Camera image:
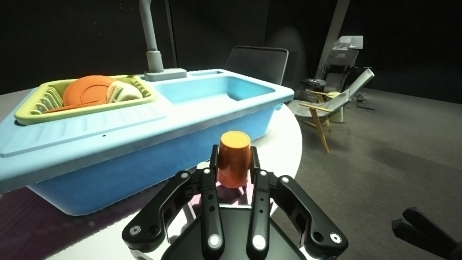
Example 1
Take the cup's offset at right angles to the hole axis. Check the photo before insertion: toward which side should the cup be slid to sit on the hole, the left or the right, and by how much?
The left, 3.8 mm

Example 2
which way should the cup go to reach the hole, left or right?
left
